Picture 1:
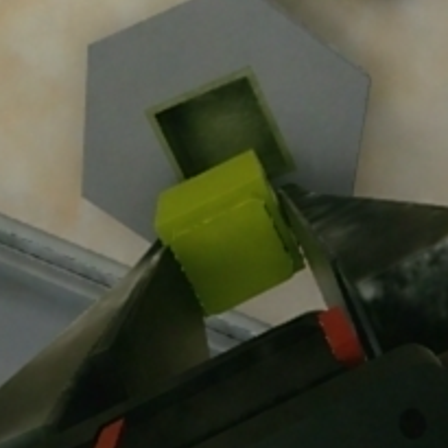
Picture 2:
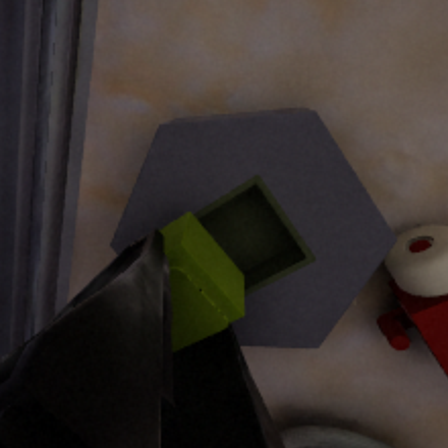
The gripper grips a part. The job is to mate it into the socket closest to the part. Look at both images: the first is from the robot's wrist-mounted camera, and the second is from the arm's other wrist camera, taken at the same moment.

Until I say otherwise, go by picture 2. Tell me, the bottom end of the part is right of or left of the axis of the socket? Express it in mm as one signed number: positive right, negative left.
-19.1

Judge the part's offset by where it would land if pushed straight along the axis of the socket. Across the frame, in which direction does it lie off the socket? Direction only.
left

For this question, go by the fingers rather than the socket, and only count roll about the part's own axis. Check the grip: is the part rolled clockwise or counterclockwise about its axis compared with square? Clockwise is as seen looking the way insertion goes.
Counterclockwise

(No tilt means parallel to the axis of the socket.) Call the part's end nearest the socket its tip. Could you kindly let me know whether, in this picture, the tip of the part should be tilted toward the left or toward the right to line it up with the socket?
The tip should be tilted toward the right.

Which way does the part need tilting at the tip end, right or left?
Right

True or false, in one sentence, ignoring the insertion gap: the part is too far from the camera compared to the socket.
True, it is too far from the camera.

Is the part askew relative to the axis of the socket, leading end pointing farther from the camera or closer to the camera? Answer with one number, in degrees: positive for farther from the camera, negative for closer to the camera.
-8

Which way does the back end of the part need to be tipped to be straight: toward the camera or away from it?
The back end needs to be tipped toward the camera.

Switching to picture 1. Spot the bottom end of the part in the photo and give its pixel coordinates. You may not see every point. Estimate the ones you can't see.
(227, 213)

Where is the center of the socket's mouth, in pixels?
(220, 140)

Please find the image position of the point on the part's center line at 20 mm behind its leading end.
(233, 250)

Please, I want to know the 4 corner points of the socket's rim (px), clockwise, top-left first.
(153, 114), (246, 74), (287, 165), (196, 201)

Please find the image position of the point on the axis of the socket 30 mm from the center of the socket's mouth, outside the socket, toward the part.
(207, 183)

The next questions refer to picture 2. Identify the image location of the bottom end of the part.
(182, 264)

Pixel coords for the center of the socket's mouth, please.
(242, 243)

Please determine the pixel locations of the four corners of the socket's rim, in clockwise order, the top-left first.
(180, 229), (256, 183), (307, 257), (230, 297)

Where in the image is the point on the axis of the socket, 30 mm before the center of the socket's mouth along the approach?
(239, 290)

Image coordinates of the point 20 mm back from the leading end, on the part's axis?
(172, 305)

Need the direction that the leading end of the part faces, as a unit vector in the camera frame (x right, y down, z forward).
[0.11, -0.42, 0.90]

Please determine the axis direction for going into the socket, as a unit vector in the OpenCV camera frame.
[0.16, -0.26, 0.95]

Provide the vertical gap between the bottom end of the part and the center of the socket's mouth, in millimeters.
5.6 mm

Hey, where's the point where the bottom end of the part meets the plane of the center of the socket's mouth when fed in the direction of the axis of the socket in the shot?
(185, 256)

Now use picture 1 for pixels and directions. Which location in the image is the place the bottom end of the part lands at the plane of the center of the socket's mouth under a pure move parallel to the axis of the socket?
(229, 204)

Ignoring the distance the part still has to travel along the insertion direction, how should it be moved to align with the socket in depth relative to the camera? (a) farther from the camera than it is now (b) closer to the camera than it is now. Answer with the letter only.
b

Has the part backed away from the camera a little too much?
Yes
